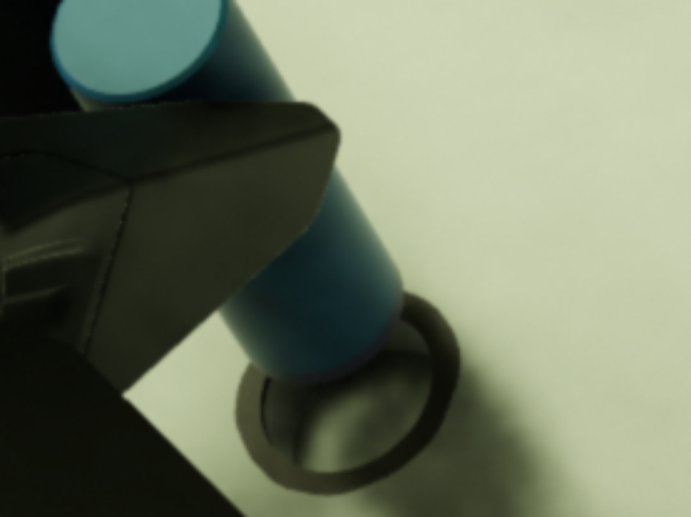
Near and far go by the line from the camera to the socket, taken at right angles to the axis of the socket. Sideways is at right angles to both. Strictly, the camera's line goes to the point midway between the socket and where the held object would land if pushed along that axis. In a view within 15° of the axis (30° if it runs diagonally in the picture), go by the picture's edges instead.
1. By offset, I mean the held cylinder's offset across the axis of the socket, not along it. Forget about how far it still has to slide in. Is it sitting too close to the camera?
No

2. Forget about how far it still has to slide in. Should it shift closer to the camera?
Yes

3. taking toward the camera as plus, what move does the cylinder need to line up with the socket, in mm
+3 mm

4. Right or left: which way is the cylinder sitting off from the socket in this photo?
right

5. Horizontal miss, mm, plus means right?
3 mm

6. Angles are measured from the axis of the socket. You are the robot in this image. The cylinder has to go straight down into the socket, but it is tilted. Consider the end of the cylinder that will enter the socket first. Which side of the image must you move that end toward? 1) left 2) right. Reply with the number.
2
